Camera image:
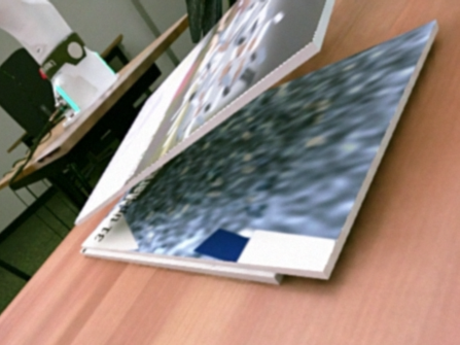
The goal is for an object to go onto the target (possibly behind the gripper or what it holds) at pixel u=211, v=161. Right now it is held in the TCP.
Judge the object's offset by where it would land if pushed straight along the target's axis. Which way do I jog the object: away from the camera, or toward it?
toward
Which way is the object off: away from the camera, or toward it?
away
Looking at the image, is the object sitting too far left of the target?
No
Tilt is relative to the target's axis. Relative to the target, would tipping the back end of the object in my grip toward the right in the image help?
Yes
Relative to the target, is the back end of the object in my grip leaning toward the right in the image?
No
